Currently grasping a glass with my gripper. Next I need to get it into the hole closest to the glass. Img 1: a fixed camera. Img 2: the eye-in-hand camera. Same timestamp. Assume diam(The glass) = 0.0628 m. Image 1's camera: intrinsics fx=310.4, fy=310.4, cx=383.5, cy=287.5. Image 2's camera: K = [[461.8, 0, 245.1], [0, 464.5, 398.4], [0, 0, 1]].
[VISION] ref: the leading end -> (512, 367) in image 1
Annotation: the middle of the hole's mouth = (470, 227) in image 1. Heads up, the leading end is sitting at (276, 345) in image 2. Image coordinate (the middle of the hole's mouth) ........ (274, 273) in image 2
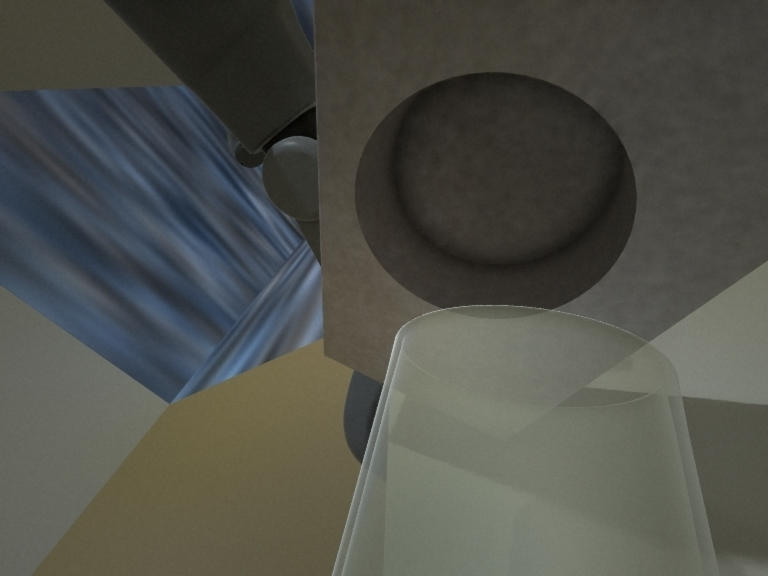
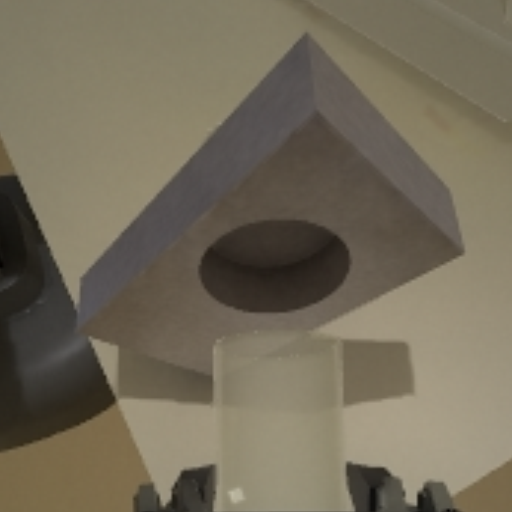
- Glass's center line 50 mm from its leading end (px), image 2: (279, 447)
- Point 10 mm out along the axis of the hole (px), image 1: (461, 250)
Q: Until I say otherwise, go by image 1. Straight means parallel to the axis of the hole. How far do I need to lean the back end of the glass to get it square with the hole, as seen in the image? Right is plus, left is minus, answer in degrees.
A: -7°
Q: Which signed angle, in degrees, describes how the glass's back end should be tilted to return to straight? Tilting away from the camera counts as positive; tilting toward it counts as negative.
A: -13°
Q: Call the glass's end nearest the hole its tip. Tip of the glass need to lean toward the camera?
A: No
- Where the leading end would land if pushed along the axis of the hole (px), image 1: (520, 317)
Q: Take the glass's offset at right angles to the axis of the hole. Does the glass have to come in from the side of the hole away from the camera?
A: Yes
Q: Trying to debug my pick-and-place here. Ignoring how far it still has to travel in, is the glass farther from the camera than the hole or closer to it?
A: Farther
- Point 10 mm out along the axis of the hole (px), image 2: (275, 292)
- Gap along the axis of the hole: 1.83 cm
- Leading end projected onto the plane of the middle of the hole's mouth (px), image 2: (274, 313)
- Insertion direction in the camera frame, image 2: [-0.03, -0.93, 0.36]
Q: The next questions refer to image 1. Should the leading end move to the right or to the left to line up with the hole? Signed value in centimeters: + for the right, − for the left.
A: -1.86
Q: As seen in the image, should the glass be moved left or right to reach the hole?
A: Left
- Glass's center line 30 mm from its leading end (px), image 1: (504, 502)
